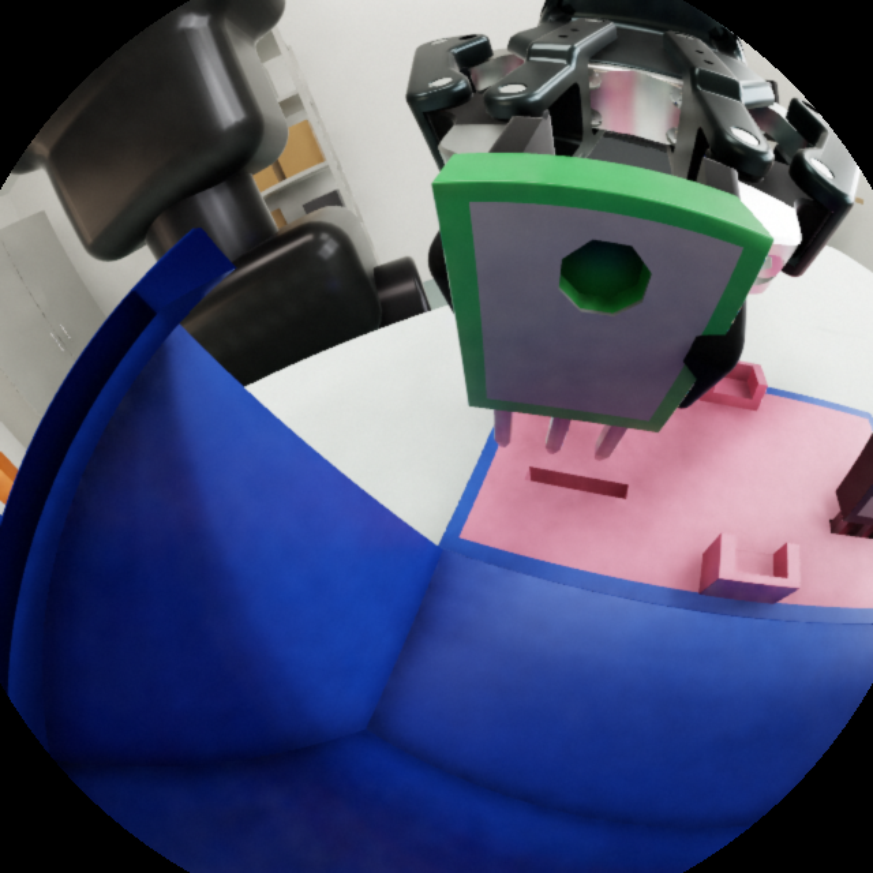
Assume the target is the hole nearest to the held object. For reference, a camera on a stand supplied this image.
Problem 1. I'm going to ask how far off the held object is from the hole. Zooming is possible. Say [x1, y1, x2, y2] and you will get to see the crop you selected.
[300, 110, 800, 610]
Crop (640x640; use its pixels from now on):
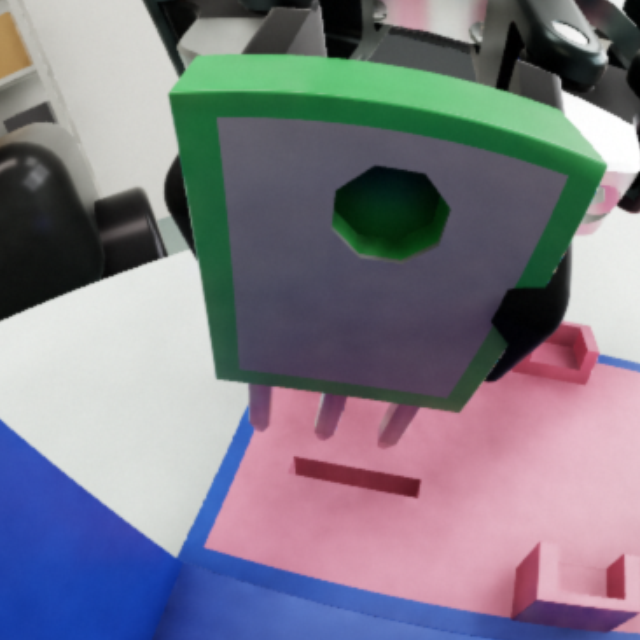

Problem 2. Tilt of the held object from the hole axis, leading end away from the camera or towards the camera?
away

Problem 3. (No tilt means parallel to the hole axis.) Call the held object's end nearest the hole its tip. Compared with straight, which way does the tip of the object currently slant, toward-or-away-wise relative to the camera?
Away from the camera

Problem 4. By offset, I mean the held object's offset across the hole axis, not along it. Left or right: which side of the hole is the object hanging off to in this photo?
left

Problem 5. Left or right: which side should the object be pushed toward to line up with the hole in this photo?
right

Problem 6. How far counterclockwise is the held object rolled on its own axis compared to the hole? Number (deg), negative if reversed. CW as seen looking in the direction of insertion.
9

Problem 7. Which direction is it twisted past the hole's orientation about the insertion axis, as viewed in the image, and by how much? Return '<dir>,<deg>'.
counterclockwise,9

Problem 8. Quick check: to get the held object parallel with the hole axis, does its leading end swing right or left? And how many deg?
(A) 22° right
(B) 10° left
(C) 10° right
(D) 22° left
C

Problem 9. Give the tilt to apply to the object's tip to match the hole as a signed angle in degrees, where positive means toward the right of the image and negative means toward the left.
+10°

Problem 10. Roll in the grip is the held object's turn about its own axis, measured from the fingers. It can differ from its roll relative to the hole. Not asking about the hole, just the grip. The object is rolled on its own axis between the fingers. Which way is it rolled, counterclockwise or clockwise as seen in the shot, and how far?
Counterclockwise, 16°
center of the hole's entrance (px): (354, 476)
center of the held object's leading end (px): (321, 437)
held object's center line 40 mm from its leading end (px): (375, 233)
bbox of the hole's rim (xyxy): [289, 458, 420, 496]
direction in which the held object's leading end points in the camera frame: [0.16, 0.47, 0.87]
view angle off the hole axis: 33°
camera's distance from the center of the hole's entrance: 8.3 cm
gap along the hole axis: 13 mm
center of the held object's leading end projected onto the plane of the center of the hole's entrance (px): (323, 481)
